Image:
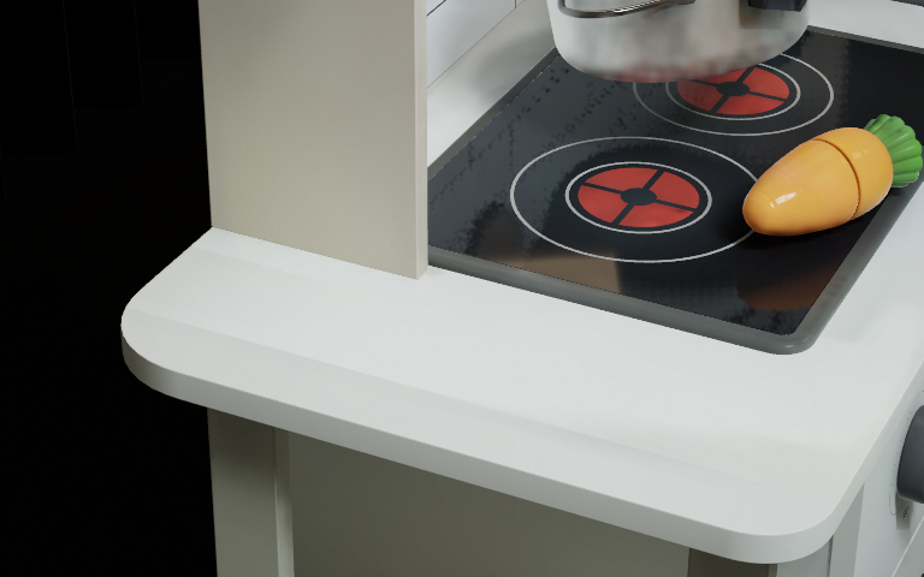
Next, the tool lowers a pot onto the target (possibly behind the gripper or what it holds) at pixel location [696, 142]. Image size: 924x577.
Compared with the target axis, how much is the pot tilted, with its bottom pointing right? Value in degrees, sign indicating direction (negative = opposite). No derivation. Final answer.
9
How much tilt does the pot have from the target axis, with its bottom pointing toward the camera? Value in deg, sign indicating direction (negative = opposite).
8
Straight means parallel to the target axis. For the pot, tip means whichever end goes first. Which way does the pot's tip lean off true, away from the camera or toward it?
Toward
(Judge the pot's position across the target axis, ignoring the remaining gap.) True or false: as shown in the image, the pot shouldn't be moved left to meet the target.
True
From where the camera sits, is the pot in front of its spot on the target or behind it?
behind
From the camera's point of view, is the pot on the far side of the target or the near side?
The far side
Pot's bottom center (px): (684, 48)
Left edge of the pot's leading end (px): (572, 59)
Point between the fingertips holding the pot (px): (759, 7)
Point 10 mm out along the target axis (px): (698, 122)
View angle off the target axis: 62 deg
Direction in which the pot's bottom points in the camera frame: [0.14, 0.92, 0.38]
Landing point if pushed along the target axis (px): (679, 131)
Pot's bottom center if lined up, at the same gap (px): (702, 59)
